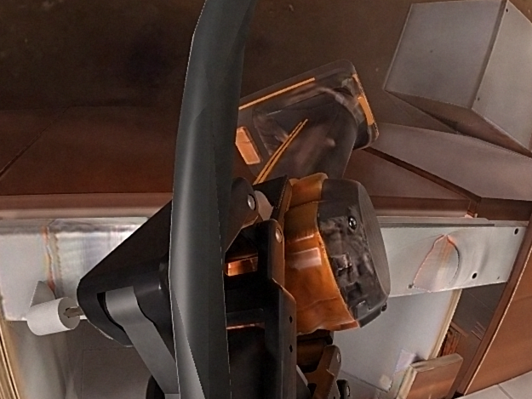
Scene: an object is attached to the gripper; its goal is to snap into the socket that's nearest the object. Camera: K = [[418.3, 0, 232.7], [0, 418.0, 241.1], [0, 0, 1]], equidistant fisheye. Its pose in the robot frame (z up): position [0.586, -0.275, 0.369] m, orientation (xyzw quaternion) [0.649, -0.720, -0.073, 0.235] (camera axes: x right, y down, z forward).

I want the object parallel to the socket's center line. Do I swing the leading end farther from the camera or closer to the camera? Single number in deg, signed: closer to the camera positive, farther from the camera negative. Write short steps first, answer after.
If it were straight, the object would be seen about 45° from end-on
It's seen about 39° from end-on
Its rear end leans 45 - 39 = 6° closer to the camera, so its leading end points farther from the camera
Answer: 6

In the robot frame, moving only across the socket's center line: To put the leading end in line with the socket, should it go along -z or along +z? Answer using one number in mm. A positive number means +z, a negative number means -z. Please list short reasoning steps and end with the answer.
Move down in the image ≈ 0.1 mm, along [-0.85, -0.09, 0.52]
Move farther from the camera ≈ 8.1 mm, along [-0.41, -0.52, -0.75]
z: 0.1 × 0.52 + 8.1 × -0.75 = -6.0 mm
Answer: -6.0

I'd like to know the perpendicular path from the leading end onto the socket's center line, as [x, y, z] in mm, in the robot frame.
[-3.3, -4.2, -6.0]

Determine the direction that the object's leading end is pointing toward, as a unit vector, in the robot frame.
[-0.37, 0.78, -0.50]

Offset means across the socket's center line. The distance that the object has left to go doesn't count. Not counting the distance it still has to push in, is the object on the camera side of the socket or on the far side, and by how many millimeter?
On the camera side, 8.1 mm.

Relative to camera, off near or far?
Near

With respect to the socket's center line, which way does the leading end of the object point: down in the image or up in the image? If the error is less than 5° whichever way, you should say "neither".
neither

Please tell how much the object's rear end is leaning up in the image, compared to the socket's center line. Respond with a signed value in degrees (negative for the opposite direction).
-1
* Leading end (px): [64, 314]
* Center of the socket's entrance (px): [69, 313]
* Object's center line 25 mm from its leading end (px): [88, 308]
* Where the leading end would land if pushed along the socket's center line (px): [61, 314]
